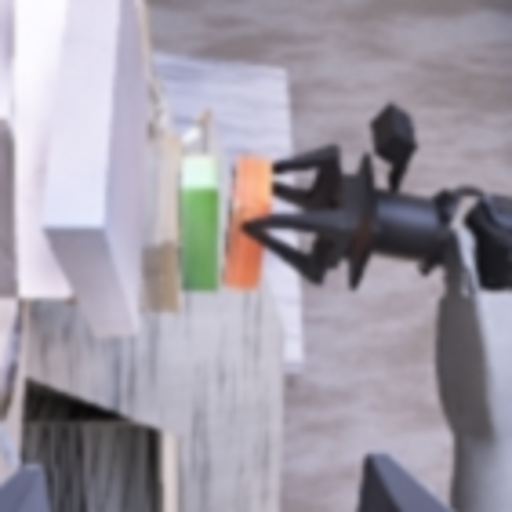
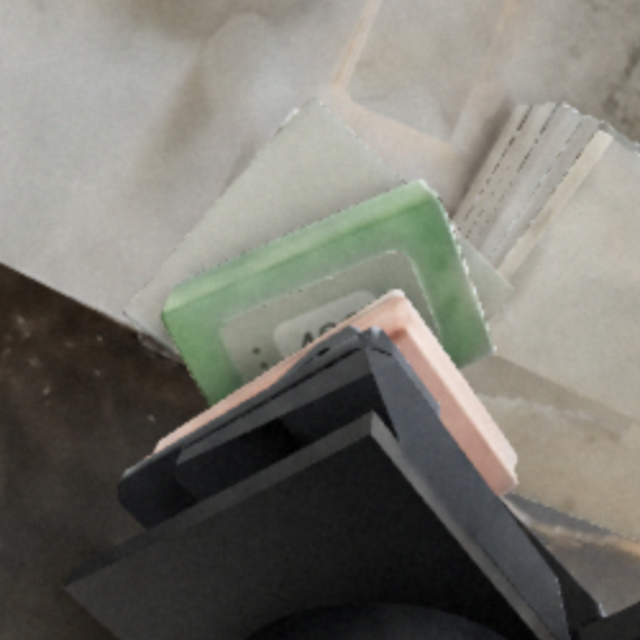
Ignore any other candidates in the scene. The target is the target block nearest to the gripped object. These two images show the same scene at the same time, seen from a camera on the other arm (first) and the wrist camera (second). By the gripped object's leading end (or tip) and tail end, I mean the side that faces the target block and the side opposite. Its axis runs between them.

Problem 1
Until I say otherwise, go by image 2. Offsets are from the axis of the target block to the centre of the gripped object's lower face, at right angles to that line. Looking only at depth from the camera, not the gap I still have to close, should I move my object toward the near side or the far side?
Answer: Toward the near side.
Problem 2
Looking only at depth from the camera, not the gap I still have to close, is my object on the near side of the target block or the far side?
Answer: It's on the far side.
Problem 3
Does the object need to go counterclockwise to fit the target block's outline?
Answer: No
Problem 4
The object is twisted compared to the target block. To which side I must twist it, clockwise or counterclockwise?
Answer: Clockwise
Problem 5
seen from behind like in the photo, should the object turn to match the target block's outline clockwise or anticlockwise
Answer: clockwise
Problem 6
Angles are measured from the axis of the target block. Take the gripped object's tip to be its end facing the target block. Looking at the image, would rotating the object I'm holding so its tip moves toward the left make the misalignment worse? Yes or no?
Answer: No
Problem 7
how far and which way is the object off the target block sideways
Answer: 6.0 mm left
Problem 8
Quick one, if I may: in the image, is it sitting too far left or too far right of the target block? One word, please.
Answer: left
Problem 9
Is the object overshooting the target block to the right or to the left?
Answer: left
